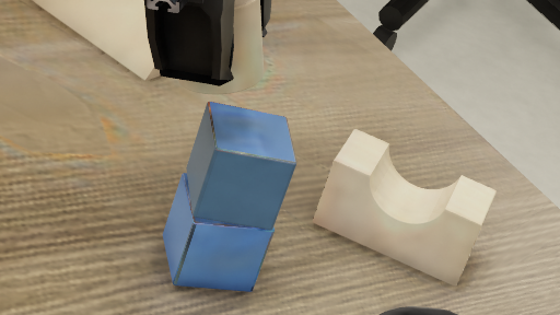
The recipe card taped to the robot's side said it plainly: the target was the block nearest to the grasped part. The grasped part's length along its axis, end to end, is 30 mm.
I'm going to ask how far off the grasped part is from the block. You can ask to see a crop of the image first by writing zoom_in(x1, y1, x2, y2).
zoom_in(80, 0, 370, 290)
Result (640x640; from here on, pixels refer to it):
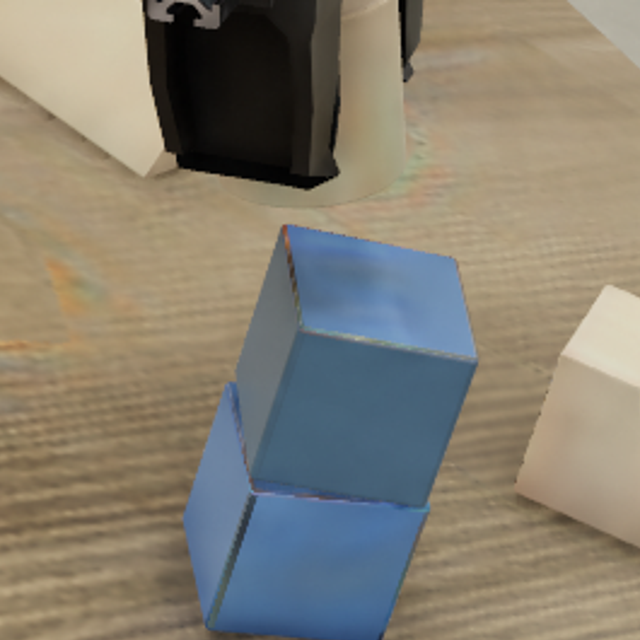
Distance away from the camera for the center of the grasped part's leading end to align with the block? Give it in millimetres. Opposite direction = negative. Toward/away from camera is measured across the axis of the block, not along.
-2
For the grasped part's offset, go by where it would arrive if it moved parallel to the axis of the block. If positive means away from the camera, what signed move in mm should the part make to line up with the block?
-2 mm
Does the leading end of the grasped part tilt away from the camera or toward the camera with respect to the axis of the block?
toward
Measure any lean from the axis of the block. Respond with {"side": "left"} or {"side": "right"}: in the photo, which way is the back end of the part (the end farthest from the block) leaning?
{"side": "left"}
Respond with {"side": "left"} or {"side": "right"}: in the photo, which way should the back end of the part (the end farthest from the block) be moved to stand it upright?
{"side": "right"}
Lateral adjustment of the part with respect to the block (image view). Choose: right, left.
Right
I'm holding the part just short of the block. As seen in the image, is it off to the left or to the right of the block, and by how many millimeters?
To the left, 16 mm
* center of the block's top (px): (380, 289)
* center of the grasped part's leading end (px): (311, 167)
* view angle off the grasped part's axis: 65 degrees
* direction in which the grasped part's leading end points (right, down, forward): [0.05, 0.88, 0.48]
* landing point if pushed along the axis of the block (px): (284, 249)
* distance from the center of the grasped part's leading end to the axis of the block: 16 mm
